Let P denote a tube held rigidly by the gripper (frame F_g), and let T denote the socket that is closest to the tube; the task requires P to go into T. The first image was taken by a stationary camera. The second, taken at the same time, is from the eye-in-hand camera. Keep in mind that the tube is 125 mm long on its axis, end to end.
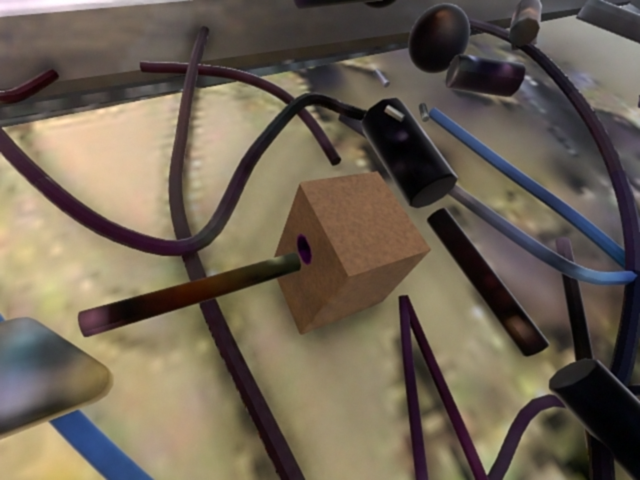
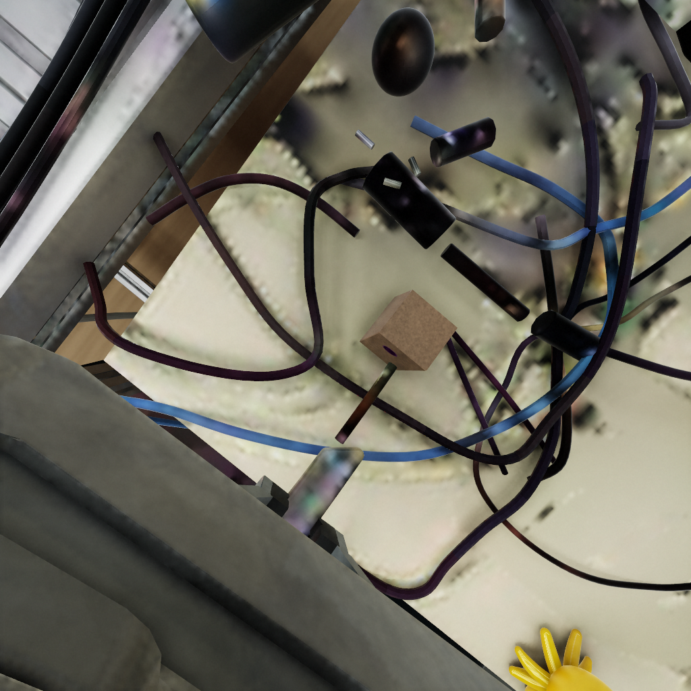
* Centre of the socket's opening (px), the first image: (303, 249)
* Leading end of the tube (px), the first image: (297, 261)
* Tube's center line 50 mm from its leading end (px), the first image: (52, 327)
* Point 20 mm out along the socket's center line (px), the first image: (234, 267)
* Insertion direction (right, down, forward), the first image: [0.86, -0.21, 0.46]
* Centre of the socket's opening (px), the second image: (389, 351)
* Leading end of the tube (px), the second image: (393, 364)
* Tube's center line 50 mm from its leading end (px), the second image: (331, 447)
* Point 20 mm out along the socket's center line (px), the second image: (366, 381)
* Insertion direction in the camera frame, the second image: [0.61, -0.77, 0.16]
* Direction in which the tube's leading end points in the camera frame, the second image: [0.62, -0.77, 0.16]
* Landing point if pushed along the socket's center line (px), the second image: (399, 356)
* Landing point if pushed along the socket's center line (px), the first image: (314, 256)
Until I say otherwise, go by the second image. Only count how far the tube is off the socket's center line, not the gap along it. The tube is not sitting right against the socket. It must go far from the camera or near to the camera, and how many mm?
Far from the camera, by 2.9 mm.
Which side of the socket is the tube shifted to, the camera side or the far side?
The camera side, 2.9 mm.
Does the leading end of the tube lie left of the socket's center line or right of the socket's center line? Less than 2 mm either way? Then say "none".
Right
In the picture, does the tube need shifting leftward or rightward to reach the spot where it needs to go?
It needs shifting leftward.
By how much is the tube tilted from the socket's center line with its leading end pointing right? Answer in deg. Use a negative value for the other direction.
0
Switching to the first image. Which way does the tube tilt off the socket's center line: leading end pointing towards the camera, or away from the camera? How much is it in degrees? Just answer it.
0°
